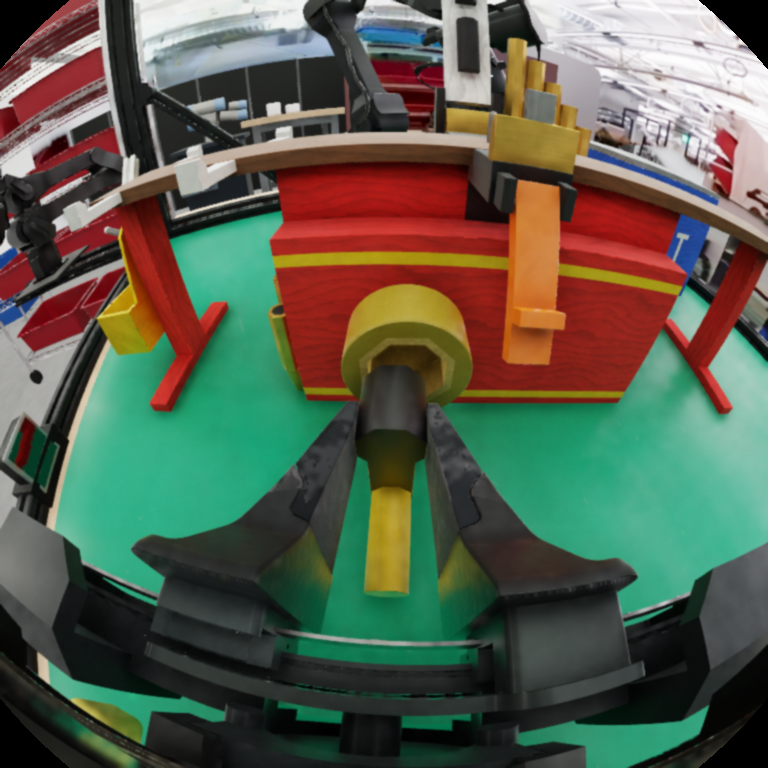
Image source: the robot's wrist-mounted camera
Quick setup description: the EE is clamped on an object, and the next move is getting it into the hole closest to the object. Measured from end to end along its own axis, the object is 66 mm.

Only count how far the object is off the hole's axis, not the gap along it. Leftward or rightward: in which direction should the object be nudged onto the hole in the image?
Rightward

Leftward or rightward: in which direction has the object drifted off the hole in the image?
Leftward

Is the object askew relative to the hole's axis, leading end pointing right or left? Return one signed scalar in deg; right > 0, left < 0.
1

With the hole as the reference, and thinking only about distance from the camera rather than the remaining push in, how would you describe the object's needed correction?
Closer to the camera

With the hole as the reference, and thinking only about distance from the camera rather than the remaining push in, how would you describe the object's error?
Further from the camera than the target

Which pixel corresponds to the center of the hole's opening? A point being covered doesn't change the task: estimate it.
(406, 374)

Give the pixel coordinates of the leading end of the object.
(394, 386)

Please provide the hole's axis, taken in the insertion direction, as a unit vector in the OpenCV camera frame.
[0.04, -0.73, 0.69]

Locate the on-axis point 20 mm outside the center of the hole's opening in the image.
(407, 419)

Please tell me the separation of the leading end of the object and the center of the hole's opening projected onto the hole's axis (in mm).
2.7 mm

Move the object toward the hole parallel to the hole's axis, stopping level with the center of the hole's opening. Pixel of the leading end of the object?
(394, 381)

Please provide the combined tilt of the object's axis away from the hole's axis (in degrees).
1°
